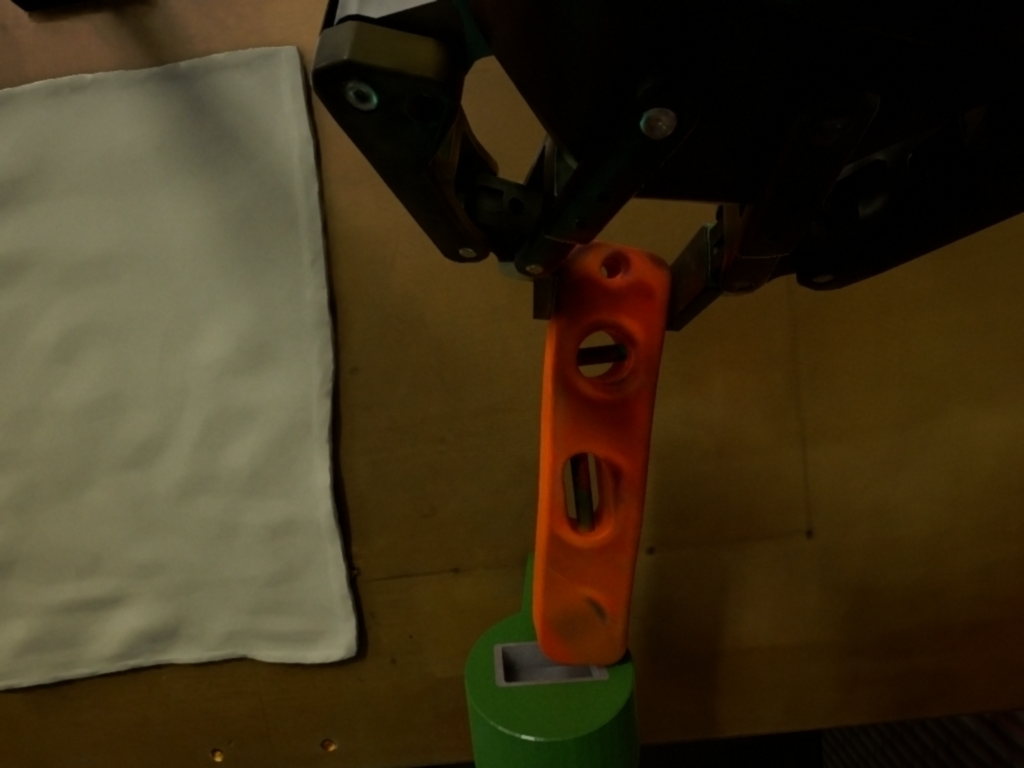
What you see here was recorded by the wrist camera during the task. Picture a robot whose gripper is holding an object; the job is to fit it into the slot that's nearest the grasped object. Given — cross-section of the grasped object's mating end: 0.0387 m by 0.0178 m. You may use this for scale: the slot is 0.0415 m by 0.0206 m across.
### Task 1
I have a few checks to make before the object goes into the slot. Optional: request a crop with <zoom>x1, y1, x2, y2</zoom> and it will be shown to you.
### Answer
<zoom>380, 300, 830, 750</zoom>
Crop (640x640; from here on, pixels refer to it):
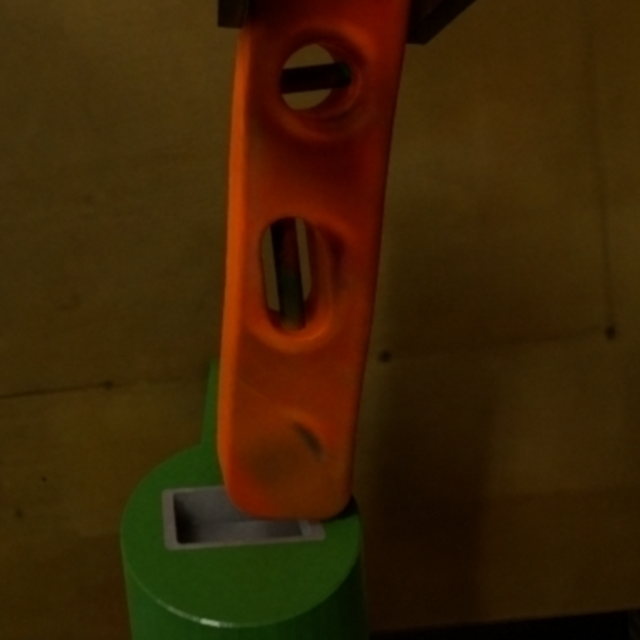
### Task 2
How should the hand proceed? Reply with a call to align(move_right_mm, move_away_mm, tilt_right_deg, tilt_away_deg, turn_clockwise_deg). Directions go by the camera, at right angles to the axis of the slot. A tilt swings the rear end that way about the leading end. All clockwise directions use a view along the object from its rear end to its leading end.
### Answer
align(-12.7, -2.0, -8, 2, 1)
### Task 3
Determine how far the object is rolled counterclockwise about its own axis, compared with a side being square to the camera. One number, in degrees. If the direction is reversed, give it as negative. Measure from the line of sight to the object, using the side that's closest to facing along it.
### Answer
12
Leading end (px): (279, 499)
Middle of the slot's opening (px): (238, 512)
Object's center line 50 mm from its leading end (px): (291, 349)
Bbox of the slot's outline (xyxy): [173, 485, 311, 543]
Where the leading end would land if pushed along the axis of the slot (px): (279, 505)
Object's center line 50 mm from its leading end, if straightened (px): (266, 346)
